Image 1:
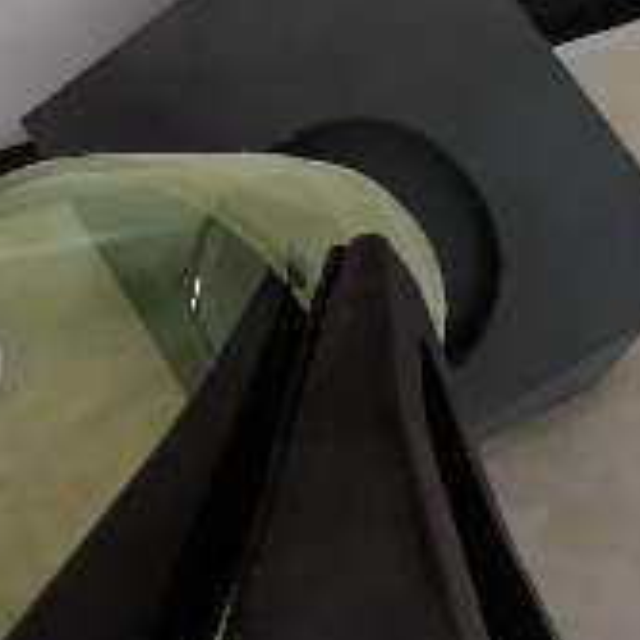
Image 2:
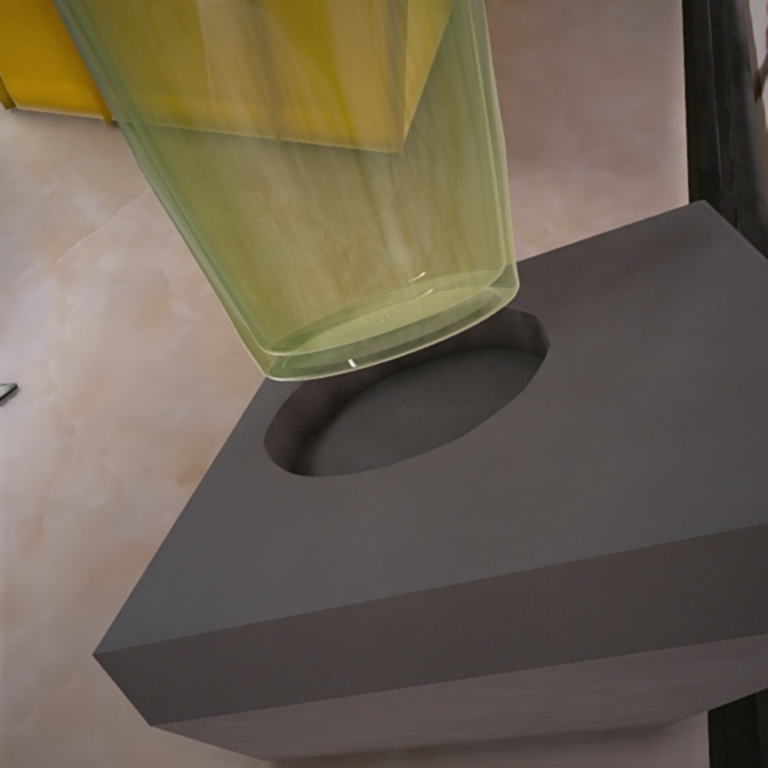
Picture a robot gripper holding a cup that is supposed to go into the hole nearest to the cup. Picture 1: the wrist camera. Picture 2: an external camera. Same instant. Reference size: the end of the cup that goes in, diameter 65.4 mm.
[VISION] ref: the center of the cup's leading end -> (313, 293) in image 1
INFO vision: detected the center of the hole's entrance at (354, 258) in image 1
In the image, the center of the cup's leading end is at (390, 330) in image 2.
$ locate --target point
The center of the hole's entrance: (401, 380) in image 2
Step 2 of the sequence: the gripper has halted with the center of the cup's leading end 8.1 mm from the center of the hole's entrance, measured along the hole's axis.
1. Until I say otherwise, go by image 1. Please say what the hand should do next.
Tilt the cup's tail end 9.4 degrees to the right and 3.9 degrees toward the top of the picture, pivoting on its leading end. Shift the cup 8.5 mm to the right and 7.2 mm toward the top of the picture. Then guide it straight in.
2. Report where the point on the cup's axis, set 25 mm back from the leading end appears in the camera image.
(271, 323)
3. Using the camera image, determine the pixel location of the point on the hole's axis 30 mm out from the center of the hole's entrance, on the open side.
(333, 280)
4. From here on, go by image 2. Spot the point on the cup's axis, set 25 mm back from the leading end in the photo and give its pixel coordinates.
(354, 226)
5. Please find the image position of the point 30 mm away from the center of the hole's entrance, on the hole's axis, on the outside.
(347, 259)
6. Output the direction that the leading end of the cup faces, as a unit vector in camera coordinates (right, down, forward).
[0.32, 0.91, 0.25]
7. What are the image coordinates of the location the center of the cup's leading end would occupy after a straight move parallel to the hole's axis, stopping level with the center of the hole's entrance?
(402, 360)
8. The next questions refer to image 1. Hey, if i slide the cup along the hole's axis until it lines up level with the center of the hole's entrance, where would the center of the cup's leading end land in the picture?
(319, 287)
